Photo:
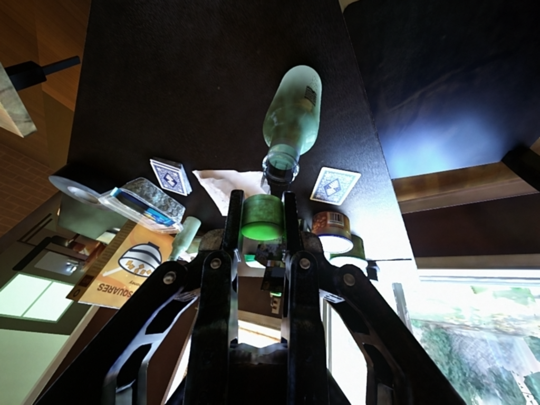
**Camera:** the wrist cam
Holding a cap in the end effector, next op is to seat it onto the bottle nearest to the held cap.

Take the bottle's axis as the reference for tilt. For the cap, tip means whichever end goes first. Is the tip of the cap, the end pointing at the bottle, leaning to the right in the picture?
No
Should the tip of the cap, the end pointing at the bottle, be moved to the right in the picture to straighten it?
Yes
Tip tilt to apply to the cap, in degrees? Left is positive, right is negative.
-12°
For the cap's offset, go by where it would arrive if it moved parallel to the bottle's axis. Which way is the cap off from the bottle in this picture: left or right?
left
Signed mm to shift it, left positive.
-4 mm
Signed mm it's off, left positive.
4 mm
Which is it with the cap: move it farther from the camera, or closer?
Move it closer to the camera, 7 mm.
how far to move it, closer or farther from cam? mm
closer, 7 mm
